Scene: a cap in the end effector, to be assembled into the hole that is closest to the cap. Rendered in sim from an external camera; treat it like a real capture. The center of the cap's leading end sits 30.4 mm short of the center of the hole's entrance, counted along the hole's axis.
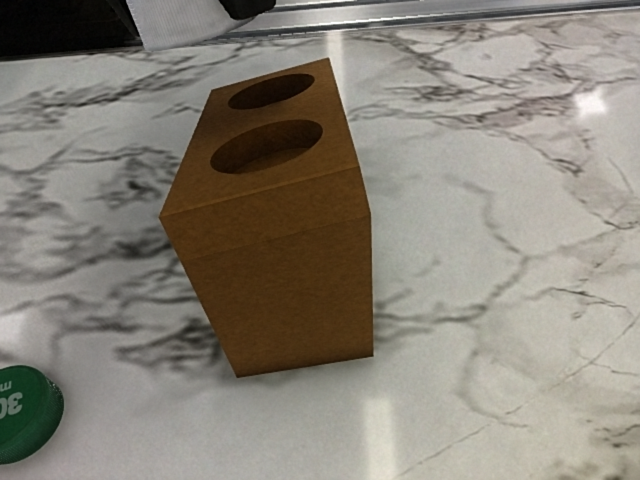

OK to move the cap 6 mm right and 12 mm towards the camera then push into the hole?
Yes. It's already straight, so go ahead.
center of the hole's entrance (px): (266, 144)
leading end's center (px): (201, 31)
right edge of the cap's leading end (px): (257, 14)
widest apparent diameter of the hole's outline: 118 px
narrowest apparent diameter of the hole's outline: 42 px
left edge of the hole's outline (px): (210, 163)
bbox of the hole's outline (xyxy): [210, 119, 322, 173]
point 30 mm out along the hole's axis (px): (228, 32)
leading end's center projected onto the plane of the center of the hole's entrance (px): (240, 137)
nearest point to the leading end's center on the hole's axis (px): (228, 31)
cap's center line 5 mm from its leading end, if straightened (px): (194, 11)
